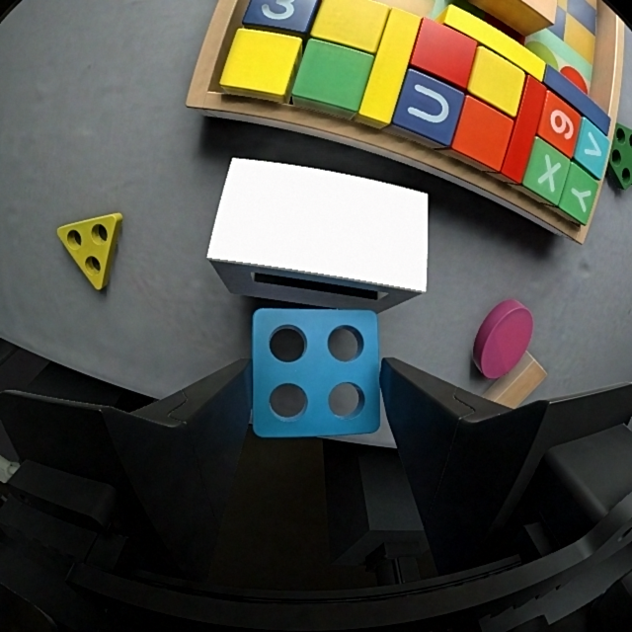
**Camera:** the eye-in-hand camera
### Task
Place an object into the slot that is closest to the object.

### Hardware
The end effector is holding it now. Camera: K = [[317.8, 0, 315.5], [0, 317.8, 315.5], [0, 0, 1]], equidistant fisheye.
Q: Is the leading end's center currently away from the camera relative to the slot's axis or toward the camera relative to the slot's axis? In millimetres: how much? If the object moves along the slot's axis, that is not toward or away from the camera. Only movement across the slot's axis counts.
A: 0.2 mm away
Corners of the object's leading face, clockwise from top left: (254, 307), (376, 309), (369, 314), (255, 312)
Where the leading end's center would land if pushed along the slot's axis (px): (318, 286)
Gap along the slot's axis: 9.1 mm
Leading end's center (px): (315, 311)
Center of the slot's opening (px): (318, 286)

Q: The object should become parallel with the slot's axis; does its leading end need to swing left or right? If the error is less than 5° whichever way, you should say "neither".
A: Right

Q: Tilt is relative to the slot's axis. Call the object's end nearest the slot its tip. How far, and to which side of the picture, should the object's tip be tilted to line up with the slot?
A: 7.7° to the right
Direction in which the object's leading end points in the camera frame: [-0.01, -0.98, 0.18]

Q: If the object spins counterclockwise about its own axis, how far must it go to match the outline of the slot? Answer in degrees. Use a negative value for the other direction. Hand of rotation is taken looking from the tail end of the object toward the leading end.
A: 0.1

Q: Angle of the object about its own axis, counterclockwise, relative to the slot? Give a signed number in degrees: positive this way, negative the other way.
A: -0.1

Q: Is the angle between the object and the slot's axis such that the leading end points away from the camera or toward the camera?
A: Away

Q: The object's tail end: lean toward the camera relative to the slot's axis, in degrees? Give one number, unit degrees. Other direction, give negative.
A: 1.6

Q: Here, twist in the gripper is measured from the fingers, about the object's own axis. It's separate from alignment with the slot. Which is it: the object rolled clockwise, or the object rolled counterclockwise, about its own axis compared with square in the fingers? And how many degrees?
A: 6.4° clockwise
